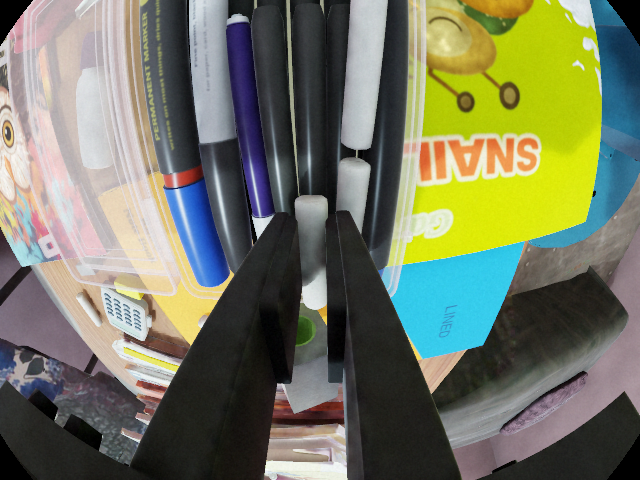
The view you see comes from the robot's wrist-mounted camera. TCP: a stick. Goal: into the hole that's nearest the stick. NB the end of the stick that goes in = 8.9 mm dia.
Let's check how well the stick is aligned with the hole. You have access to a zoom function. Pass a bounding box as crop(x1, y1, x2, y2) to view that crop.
crop(240, 190, 440, 390)
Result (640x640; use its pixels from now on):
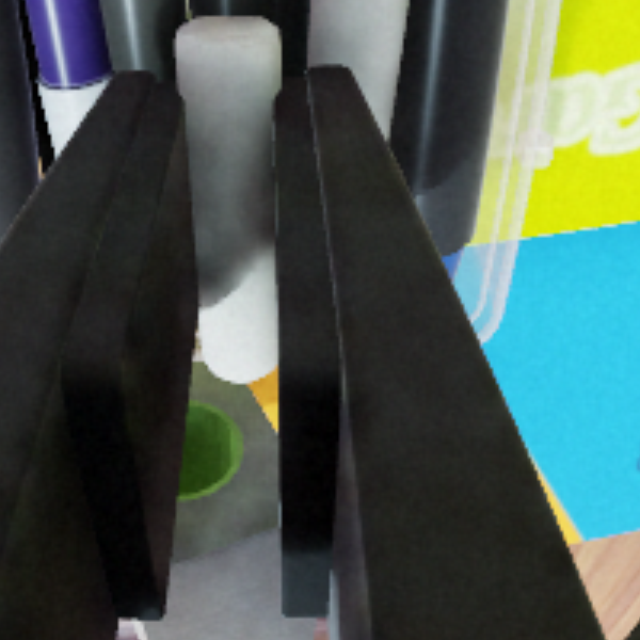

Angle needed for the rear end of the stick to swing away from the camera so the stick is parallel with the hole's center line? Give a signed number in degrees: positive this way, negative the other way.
-7

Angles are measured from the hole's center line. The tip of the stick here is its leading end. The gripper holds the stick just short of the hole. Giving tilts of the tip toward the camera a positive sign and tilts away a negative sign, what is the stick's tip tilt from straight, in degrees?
+7°

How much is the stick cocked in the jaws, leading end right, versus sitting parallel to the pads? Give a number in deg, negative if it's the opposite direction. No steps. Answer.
0
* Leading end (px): (243, 361)
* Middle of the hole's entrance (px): (179, 448)
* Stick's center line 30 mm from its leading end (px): (230, 94)
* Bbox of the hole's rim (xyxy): [122, 404, 236, 495]
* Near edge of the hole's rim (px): (182, 495)
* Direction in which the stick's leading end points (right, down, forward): [0.03, 0.90, 0.44]

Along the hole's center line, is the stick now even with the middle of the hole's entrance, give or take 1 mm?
No
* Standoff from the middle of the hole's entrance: 15.1 mm
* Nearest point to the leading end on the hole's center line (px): (167, 363)
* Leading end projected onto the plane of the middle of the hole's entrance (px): (246, 446)
